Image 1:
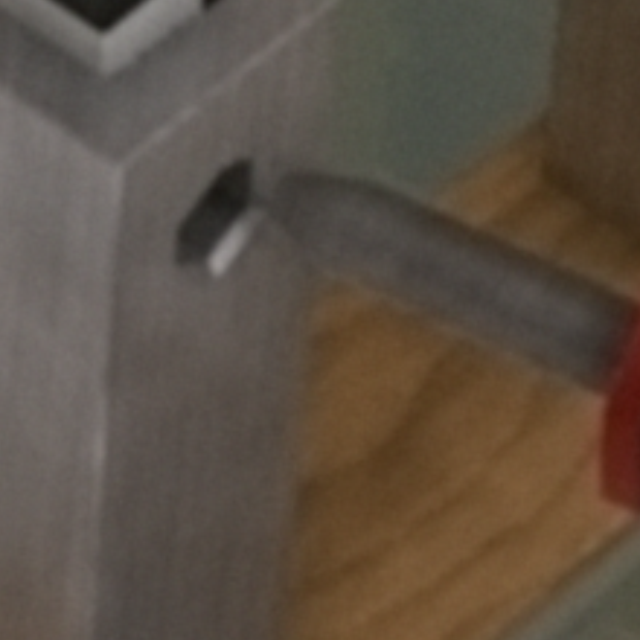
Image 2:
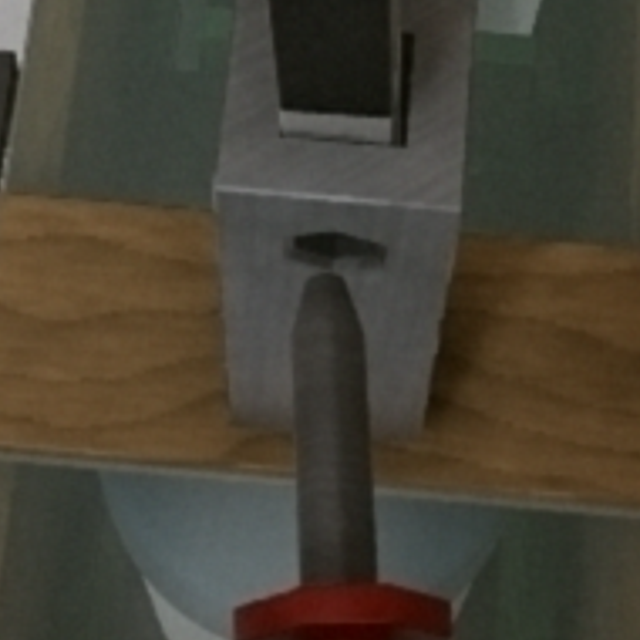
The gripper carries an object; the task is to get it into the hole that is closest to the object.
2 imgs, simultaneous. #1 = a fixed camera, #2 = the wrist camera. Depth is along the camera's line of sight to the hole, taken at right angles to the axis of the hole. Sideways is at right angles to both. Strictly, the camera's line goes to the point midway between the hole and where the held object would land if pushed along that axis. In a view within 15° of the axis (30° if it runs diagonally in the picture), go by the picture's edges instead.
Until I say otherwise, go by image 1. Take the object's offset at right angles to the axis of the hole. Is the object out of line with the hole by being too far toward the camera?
Yes
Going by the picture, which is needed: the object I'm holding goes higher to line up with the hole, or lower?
lower
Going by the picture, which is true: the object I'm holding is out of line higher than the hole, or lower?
higher
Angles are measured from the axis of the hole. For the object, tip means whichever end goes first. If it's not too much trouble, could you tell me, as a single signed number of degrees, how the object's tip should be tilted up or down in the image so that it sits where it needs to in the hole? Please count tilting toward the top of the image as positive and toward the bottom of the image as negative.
+9°
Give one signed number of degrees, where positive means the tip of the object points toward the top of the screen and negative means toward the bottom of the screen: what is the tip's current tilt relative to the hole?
-9
